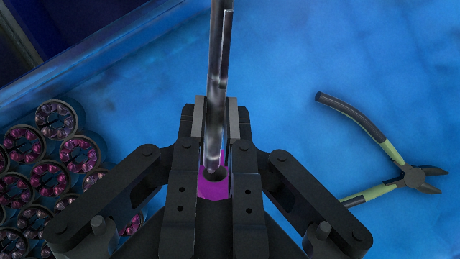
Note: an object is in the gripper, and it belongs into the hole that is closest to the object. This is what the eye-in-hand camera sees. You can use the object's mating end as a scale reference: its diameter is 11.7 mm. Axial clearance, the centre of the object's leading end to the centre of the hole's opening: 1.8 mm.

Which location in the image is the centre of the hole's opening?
x=215, y=173
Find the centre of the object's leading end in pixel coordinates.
x=211, y=173
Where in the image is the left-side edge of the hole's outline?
x=203, y=173
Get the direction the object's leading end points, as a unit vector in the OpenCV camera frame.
[-0.08, 0.75, 0.66]
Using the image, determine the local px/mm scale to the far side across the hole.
1.0
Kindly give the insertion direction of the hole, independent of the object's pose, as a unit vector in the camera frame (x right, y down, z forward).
[-0.02, 0.80, 0.60]
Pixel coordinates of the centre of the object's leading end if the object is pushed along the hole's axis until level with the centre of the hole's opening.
x=211, y=175
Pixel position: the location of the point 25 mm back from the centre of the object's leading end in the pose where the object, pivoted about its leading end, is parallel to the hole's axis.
x=210, y=146
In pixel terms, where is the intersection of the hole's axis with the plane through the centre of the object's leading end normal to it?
x=215, y=171
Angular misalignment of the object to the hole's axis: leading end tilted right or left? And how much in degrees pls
Left, 3.5°
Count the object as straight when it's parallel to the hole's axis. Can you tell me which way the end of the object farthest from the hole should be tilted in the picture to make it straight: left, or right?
Left
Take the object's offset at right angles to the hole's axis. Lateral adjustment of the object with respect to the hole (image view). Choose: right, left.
Right
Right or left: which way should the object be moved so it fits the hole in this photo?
right
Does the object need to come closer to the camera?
No.
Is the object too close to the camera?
Yes.
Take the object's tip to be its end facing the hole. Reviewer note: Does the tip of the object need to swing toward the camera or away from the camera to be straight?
The tip needs to swing 4.6° toward the camera.
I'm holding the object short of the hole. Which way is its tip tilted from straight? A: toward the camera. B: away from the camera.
B
